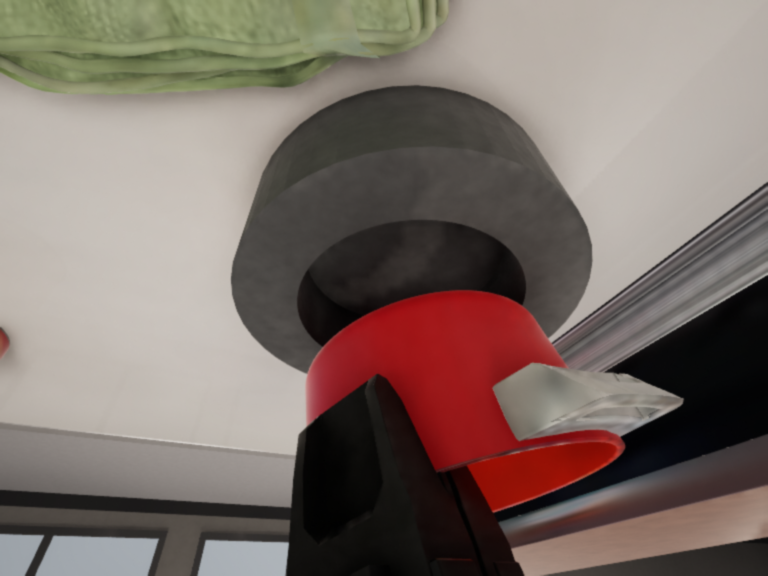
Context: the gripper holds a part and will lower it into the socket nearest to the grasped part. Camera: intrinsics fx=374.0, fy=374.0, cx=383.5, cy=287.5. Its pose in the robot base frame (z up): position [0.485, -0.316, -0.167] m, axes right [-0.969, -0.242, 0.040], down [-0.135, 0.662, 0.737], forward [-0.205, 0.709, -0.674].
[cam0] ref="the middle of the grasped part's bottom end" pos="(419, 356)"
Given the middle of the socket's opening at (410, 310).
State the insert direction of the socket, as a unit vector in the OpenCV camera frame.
[-0.04, -0.74, 0.67]
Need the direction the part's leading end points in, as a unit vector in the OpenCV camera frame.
[-0.21, -0.75, 0.62]
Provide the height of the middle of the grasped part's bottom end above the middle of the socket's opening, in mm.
17.5 mm
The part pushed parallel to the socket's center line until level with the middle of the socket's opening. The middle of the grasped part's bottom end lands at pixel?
(414, 317)
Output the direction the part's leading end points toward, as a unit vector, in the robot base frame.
[0.18, 0.00, -0.98]
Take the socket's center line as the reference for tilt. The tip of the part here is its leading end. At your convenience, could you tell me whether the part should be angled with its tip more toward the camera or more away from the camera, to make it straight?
Away
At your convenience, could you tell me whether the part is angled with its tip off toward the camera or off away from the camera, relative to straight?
Toward
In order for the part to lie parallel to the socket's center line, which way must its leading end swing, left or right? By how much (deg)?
right, 10°
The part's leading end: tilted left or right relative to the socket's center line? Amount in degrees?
left, 10°
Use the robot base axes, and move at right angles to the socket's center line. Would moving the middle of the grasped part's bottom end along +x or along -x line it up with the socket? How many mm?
+x, 2.7 mm
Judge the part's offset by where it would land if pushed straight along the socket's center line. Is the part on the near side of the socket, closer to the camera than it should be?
No
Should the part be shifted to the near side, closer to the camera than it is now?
Yes
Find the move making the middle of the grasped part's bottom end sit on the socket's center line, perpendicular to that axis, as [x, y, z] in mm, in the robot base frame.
[2.7, -3.8, 0.0]
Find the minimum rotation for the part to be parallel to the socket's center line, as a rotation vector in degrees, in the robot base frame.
[0, 10, 0]
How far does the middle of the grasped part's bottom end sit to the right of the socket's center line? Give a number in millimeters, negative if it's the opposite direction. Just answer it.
1.1
